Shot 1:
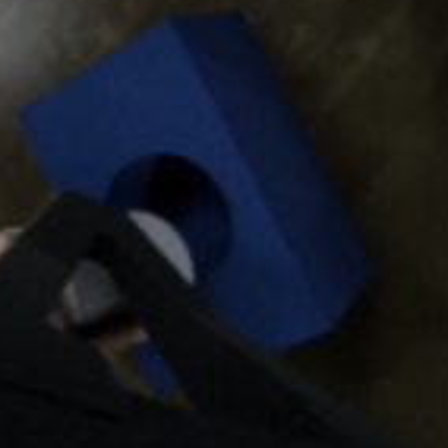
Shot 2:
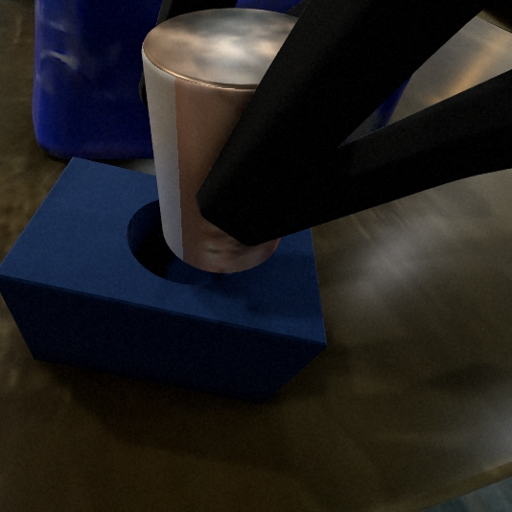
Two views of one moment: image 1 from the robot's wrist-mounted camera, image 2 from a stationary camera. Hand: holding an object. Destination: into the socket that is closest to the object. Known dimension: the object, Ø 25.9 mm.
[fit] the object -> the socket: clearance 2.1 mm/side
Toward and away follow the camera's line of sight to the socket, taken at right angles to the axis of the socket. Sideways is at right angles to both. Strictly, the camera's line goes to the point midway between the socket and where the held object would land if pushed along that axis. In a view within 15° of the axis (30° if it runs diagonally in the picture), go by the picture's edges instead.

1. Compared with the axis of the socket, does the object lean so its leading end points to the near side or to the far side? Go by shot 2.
far side

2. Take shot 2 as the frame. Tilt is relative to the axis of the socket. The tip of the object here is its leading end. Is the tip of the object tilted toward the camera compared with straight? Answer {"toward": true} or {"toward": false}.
{"toward": false}

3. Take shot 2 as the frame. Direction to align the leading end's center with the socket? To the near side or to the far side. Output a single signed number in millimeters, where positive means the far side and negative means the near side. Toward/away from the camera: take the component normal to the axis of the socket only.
4.2

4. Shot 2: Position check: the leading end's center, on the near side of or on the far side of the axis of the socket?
near side

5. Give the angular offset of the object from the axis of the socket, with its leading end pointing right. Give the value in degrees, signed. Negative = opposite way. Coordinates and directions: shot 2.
9

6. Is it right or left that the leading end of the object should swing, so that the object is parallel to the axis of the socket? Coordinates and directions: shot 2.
left
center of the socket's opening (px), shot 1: (165, 223)
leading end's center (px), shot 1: (141, 273)
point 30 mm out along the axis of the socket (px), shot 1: (91, 263)
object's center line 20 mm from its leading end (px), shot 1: (76, 290)
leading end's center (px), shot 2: (221, 227)
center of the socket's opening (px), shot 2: (187, 236)
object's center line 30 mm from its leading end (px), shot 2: (234, 85)
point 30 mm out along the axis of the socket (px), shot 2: (213, 121)
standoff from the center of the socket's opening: 9.7 mm
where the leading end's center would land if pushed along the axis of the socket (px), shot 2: (211, 255)
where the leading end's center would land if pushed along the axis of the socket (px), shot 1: (162, 260)

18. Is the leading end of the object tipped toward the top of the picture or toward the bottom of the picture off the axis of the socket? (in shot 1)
down
